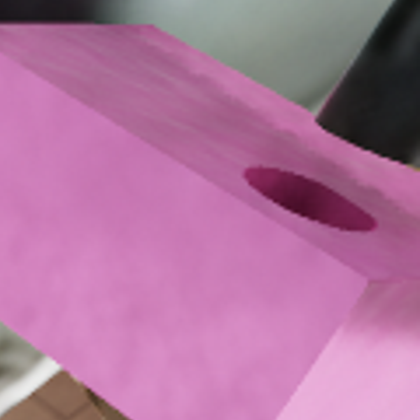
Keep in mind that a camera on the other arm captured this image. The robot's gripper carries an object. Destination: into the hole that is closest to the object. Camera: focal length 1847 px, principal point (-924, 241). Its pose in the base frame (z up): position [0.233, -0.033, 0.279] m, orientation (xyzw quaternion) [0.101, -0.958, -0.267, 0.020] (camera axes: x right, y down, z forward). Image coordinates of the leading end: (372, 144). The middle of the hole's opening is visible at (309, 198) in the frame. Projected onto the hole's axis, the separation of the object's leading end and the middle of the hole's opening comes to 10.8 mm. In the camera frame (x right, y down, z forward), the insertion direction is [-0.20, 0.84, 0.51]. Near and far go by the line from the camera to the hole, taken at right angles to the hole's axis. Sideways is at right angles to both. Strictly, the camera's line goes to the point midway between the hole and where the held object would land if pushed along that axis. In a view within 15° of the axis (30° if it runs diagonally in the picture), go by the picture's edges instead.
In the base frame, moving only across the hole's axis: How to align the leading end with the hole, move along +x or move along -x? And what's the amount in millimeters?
+x, 2.7 mm
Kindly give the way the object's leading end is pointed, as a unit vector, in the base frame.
[0.07, 1.00, 0.05]
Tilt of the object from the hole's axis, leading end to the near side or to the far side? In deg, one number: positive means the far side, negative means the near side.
-4.6
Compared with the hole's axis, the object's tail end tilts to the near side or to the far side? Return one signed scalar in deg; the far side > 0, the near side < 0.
4.6
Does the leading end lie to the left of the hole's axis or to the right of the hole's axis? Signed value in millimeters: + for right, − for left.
3.0
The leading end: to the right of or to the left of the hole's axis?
Right
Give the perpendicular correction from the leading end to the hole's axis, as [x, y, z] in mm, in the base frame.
[2.7, 0.0, -1.5]
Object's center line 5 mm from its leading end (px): (393, 114)
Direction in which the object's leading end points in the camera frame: [-0.27, 0.84, 0.46]
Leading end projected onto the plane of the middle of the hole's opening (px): (331, 206)
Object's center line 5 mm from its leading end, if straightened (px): (391, 114)
